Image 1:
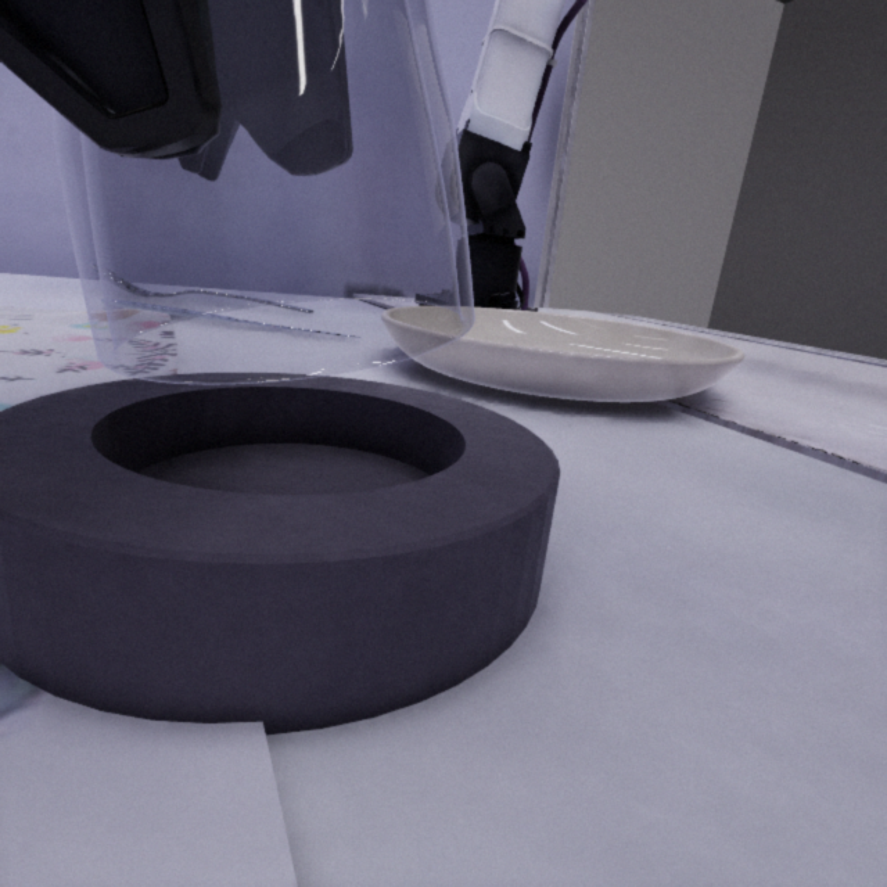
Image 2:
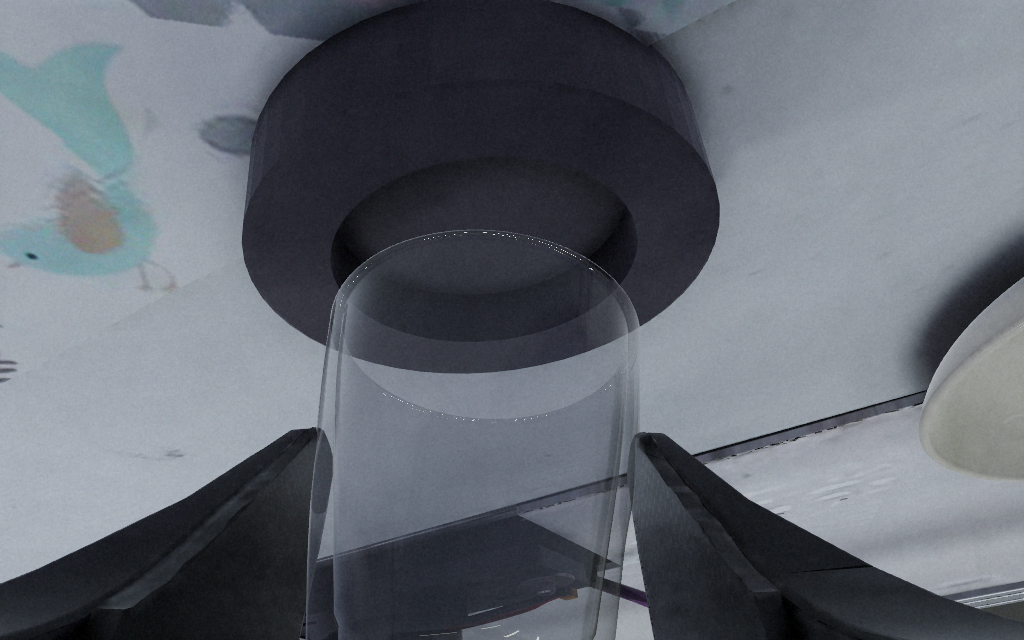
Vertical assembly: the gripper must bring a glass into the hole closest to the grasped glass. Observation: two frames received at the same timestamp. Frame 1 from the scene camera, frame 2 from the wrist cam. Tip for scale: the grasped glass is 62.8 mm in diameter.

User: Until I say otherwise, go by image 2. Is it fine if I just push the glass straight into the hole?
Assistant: No. Swing the glass's tail end 7° right and 8° away from the camera, pivoting on its leading end. Move the glass 1.6 mm right. Then slide it straight in.
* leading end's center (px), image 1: [298, 330]
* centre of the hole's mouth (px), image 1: [293, 426]
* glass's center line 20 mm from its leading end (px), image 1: [280, 209]
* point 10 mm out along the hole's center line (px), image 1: [294, 374]
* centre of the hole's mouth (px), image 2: [486, 263]
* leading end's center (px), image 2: [485, 338]
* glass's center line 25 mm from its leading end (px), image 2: [478, 443]
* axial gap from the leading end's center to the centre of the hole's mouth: 18.2 mm
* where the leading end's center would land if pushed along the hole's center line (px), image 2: [479, 266]
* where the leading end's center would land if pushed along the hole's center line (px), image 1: [295, 429]
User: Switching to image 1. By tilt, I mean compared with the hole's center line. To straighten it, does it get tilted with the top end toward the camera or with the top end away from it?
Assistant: Top away
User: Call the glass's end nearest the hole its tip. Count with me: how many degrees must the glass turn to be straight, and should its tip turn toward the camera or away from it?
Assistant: 4 degrees, toward the camera.
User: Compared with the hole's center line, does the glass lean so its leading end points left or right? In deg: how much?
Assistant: 10° right
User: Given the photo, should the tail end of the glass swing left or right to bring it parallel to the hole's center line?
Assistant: right
